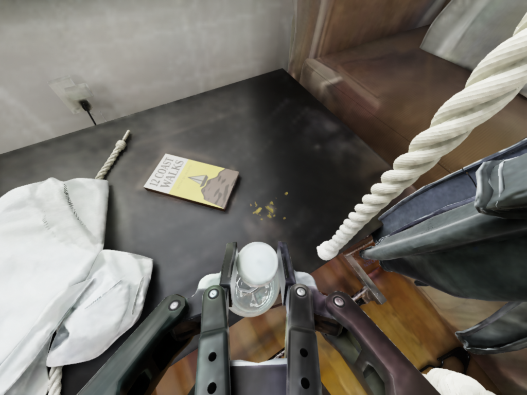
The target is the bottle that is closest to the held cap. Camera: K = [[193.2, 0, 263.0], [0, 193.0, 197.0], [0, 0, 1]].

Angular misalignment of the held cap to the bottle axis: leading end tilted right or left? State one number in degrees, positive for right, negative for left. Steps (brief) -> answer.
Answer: Leading end at (257, 265)
10 mm back along its center line: (257, 262)
If it were straight, that would be at (257, 263)
The difference has a component of 0.2 px left
At about 1.44 px/mm, that's 0.2 / 1.44 = 0.1 mm
Its top leans asin(0.1 / 10) = 1° that way, so its leading end points right
Answer: 1
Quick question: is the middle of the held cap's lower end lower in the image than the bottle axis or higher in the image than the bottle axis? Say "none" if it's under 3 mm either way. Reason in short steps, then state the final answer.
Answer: Leading end at (257, 265), bottle at (247, 274)
Gap along the axis ≈ 7.1 mm
Pushed straight on, it lands at (257, 267)
Its miss has a component of 7.7 px up in the image
Scale that way ≈ 1.39 px/mm
Offset = 7.7 / 1.39 = 5.5 mm
Answer: Higher
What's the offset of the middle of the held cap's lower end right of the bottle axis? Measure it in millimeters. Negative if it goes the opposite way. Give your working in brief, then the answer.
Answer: Leading end at (257, 265), bottle at (247, 274)
Gap along the axis ≈ 7.1 mm
Pushed straight on, it lands at (257, 267)
Its miss has a component of 10.0 px right
Scale that way ≈ 1.31 px/mm
Offset = 10.0 / 1.31 = 7.6 mm
Answer: 7.6
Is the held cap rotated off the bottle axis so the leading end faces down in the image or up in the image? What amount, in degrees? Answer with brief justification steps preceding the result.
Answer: Leading end at (257, 265)
10 mm back along its center line: (257, 262)
If it were straight, that would be at (257, 263)
The difference has a component of 1.0 px up in the image
At about 1.5 px/mm, that's 1.0 / 1.5 = 0.7 mm
Its top leans asin(0.7 / 10) = 4° that way, so its leading end points down in the image
Answer: Down, 4 degrees
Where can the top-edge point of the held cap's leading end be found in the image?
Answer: (257, 246)
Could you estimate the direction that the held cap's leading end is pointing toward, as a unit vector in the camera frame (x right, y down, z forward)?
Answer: [-0.01, 0.53, 0.85]
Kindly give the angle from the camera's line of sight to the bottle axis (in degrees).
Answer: 7 degrees
